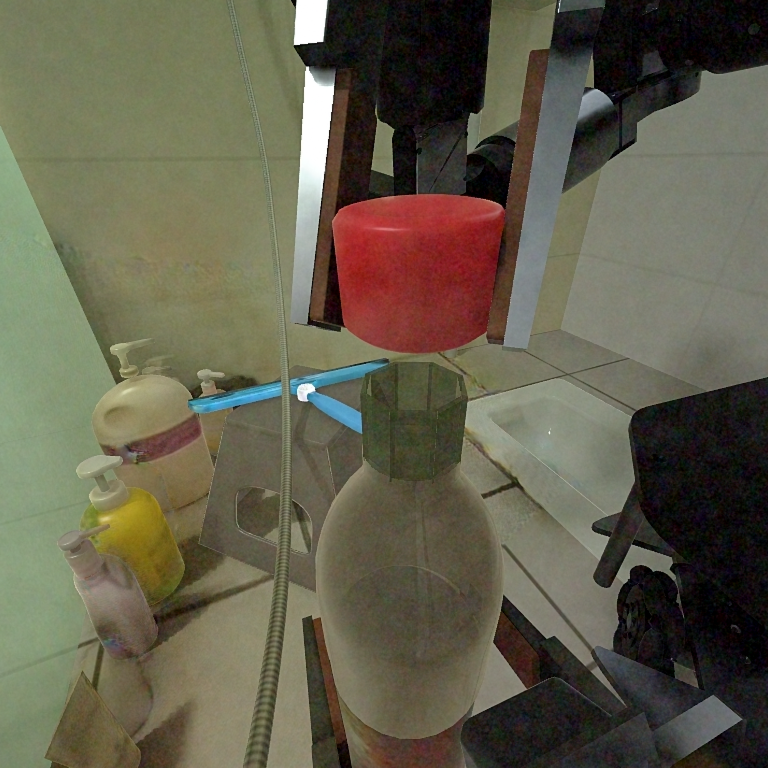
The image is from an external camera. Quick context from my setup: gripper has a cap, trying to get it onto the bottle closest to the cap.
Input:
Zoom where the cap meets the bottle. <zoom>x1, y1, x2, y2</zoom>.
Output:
<zoom>190, 130, 520, 460</zoom>
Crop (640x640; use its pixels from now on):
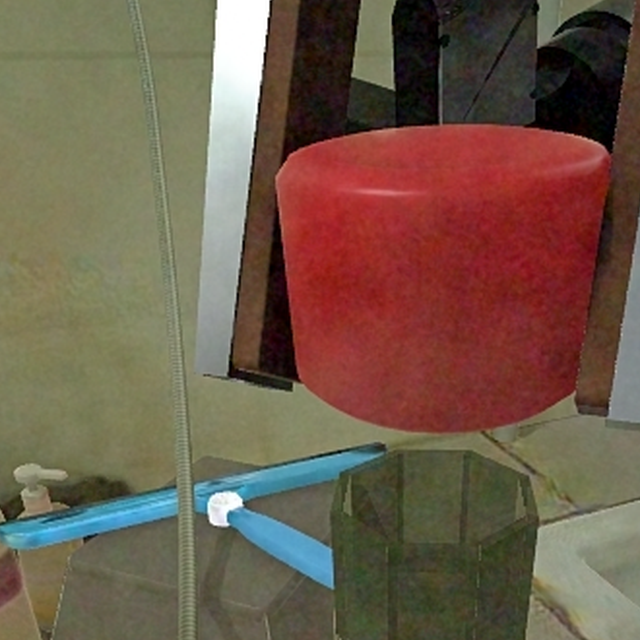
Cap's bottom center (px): (440, 371)
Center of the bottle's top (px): (433, 492)
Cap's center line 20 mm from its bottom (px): (442, 178)
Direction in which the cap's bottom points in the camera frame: [0.04, 0.83, 0.56]
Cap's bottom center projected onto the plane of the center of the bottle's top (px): (435, 495)
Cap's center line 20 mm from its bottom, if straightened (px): (449, 175)

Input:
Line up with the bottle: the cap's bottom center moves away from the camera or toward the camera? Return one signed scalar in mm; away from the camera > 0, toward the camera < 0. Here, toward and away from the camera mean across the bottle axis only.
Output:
1

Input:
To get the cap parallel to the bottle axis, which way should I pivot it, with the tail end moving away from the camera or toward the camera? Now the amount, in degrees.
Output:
Away, 5°

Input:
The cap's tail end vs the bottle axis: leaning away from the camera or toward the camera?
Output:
Toward

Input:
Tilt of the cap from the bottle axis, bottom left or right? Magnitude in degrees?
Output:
Right, 2°

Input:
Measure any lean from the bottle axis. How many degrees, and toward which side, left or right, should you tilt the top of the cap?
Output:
2 degrees, right
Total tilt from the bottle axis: 5°
